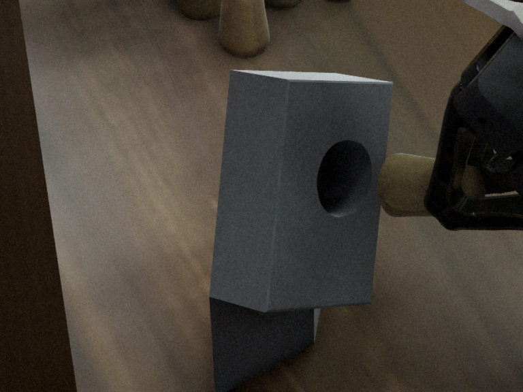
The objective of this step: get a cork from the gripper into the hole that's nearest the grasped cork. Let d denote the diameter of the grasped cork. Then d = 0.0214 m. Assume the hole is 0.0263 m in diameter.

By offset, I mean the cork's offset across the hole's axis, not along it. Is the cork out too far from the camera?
Yes

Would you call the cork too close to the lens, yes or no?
No

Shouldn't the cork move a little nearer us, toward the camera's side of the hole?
Yes

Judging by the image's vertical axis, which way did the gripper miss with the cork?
Up

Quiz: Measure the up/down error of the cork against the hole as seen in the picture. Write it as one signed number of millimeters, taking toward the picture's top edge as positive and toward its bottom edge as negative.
+1.4 mm

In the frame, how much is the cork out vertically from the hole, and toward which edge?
1.4 mm, toward the top edge

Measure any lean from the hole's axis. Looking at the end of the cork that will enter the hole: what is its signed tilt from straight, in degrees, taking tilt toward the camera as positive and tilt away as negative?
3.6°

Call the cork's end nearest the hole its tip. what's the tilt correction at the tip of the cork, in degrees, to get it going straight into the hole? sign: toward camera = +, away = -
-3.6°

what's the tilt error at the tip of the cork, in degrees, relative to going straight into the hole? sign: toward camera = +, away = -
+3.6°

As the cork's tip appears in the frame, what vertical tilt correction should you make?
Tip tilted up

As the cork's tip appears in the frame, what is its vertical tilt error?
Tip tilted down

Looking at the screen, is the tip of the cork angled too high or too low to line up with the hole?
Too low
